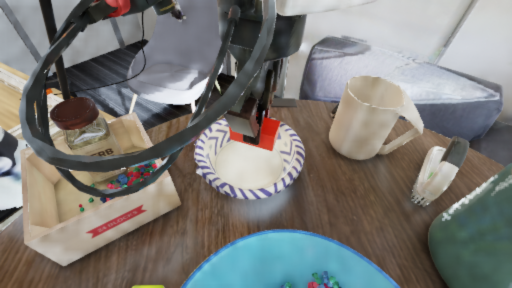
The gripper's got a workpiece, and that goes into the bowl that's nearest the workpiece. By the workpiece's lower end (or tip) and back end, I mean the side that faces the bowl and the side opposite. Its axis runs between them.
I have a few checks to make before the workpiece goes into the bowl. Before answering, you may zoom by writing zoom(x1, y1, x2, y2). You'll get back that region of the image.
zoom(180, 40, 340, 200)
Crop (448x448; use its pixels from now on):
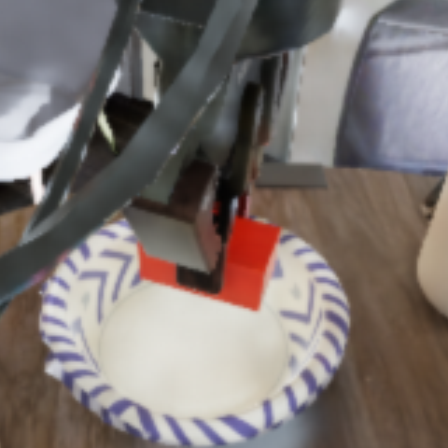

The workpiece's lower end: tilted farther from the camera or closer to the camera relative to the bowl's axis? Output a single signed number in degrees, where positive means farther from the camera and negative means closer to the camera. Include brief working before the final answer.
If it were straight, the workpiece would be seen about 45° from end-on
It's seen about 41° from end-on
Its back end leans 45 - 41 = 4° closer to the camera, so its lower end points farther from the camera
=> 4

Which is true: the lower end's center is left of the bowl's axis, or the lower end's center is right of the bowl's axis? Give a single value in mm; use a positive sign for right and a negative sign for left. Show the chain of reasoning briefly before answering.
Lower end at [207, 273], bowl at [198, 302]
Gap along the axis ≈ 10.3 mm
Pushed straight in, it lands at [207, 288]
Its miss has a component of 8.3 px right
Scale that way ≈ 2.02 px/mm
Offset = 8.3 / 2.02 = 4.1 mm
=> 4.1

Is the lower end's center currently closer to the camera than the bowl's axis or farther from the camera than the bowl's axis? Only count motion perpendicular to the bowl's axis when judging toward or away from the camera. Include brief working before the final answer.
Lower end at [207, 273], bowl at [198, 302]
Gap along the axis ≈ 10.3 mm
Pushed straight in, it lands at [207, 288]
Its miss has a component of 14.2 px farther from the camera
Scale that way ≈ 1.48 px/mm
Offset = 14.2 / 1.48 = 9.6 mm
=> Farther

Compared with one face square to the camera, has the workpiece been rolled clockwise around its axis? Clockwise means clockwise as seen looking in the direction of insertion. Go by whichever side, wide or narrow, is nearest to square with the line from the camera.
Yes
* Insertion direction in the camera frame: [-0.04, 0.69, 0.73]
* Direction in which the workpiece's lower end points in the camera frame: [-0.05, 0.63, 0.77]
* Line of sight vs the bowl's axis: 42 degrees
